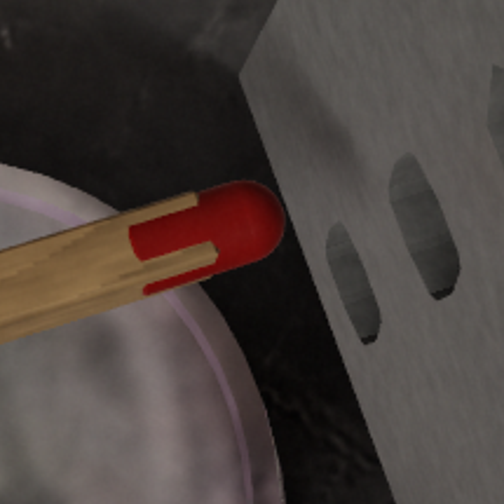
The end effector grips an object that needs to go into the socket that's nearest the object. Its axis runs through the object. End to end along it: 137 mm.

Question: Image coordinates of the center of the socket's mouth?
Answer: (422, 227)

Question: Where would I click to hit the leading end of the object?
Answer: (282, 209)

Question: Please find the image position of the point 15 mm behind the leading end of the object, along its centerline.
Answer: (117, 260)

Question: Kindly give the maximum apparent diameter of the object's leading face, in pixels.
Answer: 67

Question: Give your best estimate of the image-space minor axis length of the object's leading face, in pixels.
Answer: 15

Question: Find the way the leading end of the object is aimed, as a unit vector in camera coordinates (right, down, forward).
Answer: [0.94, -0.29, 0.17]

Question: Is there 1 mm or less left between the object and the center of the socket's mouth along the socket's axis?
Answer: No

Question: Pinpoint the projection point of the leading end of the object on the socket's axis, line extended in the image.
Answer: (308, 265)

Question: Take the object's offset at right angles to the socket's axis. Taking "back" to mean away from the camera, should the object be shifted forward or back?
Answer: forward

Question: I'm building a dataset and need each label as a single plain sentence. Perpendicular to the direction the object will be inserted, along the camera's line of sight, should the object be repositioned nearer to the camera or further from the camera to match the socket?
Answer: It should be repositioned nearer to the camera.

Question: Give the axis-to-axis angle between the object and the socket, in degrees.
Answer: 1
